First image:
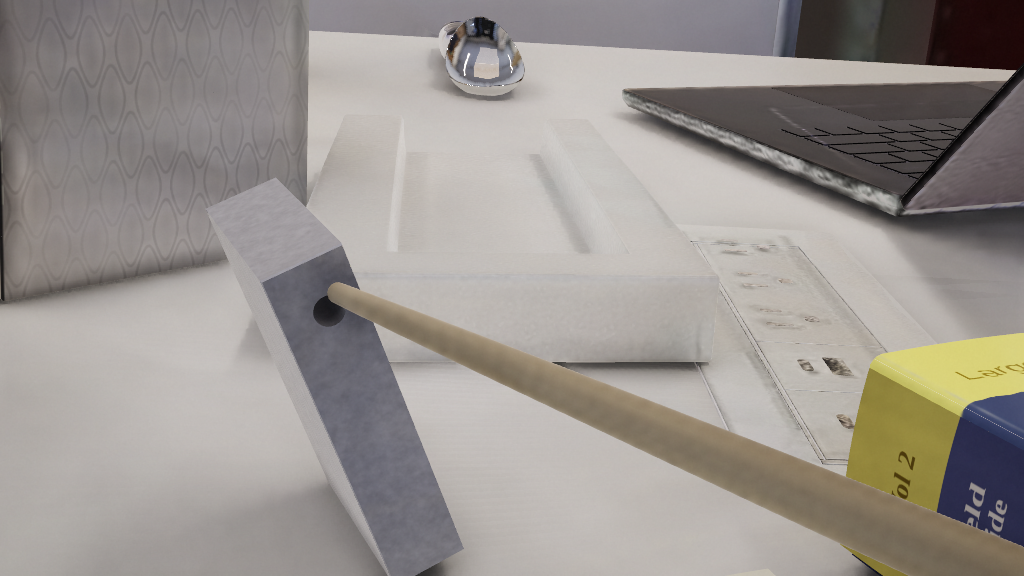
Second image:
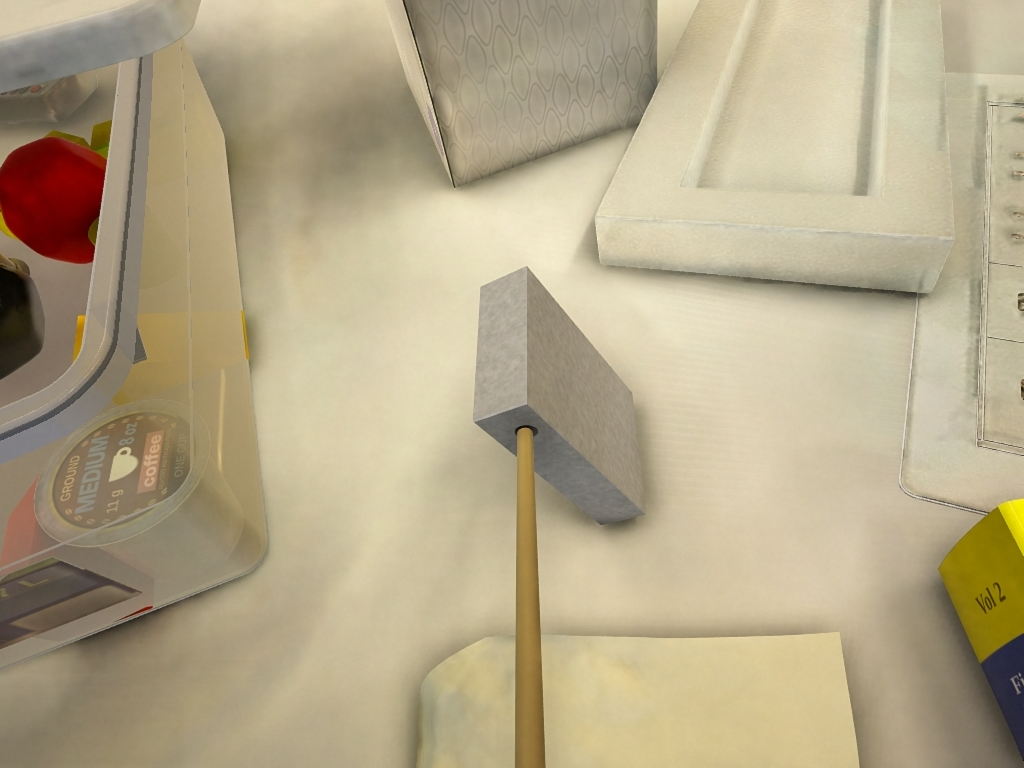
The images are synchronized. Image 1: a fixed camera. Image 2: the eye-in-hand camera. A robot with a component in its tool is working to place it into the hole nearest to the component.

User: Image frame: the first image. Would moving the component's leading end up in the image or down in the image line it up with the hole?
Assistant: Down
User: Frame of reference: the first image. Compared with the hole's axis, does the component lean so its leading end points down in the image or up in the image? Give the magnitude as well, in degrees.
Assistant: Down, 10°
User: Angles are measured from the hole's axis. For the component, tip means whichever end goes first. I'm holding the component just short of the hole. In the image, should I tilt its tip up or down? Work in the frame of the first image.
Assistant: Up
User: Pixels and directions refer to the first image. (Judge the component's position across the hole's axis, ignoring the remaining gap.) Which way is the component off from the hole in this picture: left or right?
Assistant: right
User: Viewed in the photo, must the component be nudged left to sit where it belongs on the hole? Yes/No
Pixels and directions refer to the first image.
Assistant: Yes
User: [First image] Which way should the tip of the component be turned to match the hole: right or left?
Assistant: Right
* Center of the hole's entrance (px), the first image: [329, 310]
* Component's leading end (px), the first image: [337, 292]
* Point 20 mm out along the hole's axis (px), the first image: [364, 352]
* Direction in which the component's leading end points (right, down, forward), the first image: [-0.45, -0.14, 0.88]
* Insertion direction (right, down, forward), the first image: [-0.41, -0.32, 0.85]
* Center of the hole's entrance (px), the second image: [526, 431]
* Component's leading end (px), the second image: [525, 432]
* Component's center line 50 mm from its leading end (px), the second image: [528, 627]
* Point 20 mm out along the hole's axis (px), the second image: [526, 504]
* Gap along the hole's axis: 3.0 mm
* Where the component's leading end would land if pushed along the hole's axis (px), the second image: [525, 422]
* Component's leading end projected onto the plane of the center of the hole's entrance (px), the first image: [332, 287]
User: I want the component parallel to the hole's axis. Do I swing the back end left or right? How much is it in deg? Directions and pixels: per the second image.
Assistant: Left, 1°
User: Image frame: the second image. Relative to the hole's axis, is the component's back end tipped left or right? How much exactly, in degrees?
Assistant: Right, 1°
